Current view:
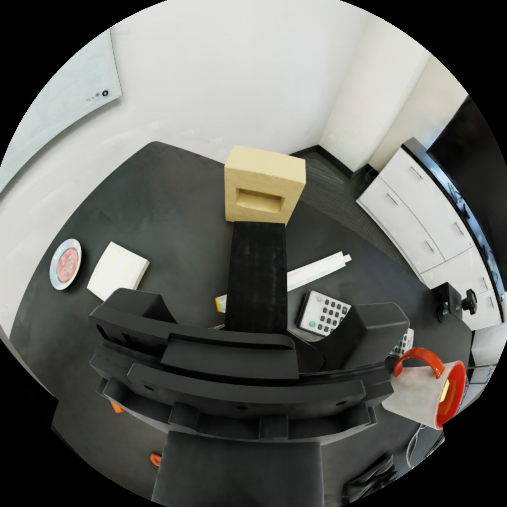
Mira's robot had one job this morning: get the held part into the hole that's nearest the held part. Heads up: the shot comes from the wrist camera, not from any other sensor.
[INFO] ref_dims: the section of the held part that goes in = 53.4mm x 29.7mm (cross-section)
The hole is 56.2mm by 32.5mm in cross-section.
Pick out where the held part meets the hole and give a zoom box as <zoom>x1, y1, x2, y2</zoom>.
<zoom>140, 140, 370, 370</zoom>
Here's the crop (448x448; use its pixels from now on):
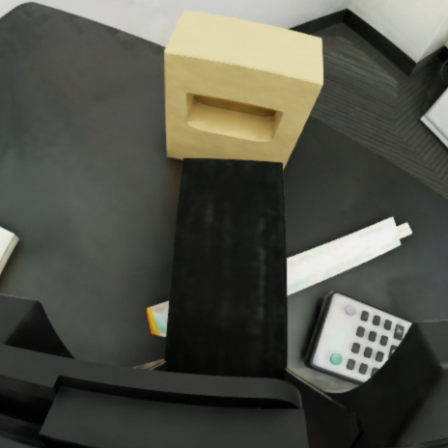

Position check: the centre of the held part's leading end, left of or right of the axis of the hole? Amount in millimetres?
right, 6.4 mm

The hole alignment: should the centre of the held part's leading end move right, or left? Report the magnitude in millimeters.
left, 6.4 mm

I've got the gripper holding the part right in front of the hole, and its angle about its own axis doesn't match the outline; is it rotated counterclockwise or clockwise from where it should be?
It's rotated 7° counterclockwise from where it should be.

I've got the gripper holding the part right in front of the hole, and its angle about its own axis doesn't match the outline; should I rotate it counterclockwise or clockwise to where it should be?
Rotate it 7° clockwise.

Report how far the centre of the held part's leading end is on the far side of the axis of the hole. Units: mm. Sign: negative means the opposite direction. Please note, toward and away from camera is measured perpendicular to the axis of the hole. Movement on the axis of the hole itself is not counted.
6.6

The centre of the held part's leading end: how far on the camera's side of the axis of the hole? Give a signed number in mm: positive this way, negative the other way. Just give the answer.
-6.6

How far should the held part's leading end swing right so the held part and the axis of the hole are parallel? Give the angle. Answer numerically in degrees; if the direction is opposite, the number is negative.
7

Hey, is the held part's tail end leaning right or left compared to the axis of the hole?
right

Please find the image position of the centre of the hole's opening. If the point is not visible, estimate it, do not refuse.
(231, 119)

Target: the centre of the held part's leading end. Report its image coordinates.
(232, 173)

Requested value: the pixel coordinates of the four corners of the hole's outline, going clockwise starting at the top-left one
(186, 92), (283, 111), (271, 144), (184, 127)

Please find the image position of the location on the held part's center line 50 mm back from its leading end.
(229, 257)

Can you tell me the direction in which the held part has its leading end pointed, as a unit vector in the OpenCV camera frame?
[0.05, -0.90, 0.43]

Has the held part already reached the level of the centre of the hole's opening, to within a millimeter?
no

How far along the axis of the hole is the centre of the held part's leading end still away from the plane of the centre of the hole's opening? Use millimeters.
33.7 mm

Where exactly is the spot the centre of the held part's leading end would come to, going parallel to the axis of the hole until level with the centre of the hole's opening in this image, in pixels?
(240, 128)
